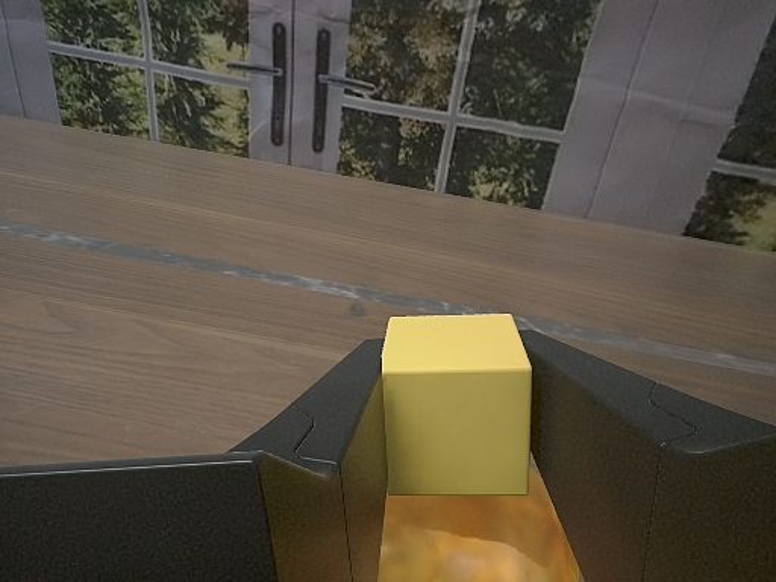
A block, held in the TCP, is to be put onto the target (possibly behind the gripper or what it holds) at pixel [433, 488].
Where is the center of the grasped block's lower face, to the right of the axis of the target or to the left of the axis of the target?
Right
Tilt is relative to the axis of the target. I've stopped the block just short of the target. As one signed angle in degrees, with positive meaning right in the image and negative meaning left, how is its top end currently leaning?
-13.4°
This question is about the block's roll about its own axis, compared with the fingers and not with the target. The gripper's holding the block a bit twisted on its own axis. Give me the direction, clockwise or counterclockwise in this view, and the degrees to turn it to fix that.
Counterclockwise, 5.2°
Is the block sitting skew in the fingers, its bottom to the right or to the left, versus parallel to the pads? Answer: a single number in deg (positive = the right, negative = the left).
0.0
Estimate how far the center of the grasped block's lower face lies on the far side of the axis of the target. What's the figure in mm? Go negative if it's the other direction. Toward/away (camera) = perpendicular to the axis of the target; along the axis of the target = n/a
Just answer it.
3
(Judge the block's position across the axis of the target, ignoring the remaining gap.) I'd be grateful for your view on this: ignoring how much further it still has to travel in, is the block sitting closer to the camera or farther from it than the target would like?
farther
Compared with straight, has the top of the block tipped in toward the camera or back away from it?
It has tipped 7.3 degrees back away from the camera.
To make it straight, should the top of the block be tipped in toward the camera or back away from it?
It should be tipped 7.3 degrees in toward the camera.
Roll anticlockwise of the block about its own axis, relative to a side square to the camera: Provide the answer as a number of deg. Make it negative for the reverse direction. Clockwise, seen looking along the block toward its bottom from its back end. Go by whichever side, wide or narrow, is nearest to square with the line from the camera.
1.1
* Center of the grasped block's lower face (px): (454, 455)
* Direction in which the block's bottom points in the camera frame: [0.06, 0.95, 0.31]
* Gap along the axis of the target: 7 mm
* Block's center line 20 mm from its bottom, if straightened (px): (476, 372)
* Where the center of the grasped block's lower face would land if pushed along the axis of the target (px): (448, 480)
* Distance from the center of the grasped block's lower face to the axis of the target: 4 mm
